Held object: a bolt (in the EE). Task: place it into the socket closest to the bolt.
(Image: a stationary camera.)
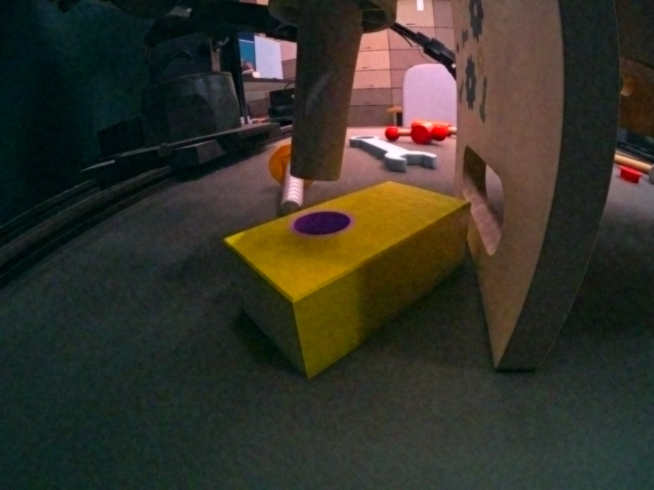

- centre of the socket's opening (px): (321, 222)
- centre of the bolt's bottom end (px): (314, 176)
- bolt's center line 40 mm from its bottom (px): (329, 33)
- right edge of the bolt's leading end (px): (339, 178)
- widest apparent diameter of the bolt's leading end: 50 px
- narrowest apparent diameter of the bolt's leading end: 8 px
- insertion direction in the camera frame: [0.08, 0.88, 0.47]
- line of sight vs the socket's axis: 67 deg
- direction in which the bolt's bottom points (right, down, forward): [-0.10, 0.92, 0.39]
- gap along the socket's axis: 12.3 mm
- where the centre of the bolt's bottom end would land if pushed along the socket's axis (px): (318, 217)
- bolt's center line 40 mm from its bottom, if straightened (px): (301, 30)
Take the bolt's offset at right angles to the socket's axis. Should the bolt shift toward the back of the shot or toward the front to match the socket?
Toward the front
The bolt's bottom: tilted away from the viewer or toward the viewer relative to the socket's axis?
toward
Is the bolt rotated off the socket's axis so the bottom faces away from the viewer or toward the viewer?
toward
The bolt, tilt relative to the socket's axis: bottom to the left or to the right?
left
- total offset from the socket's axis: 3.5 mm
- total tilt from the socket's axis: 11 deg
